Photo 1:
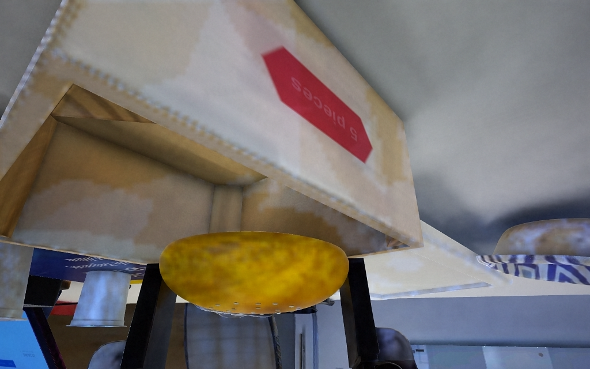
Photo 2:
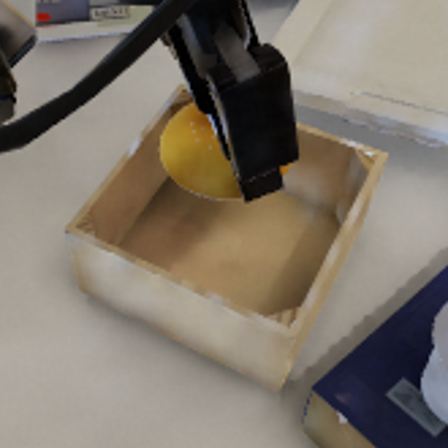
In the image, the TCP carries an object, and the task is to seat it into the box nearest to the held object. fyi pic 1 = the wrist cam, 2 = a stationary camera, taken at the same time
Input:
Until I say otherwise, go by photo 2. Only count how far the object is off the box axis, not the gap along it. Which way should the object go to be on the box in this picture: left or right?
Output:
right

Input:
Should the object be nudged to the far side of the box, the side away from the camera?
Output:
No
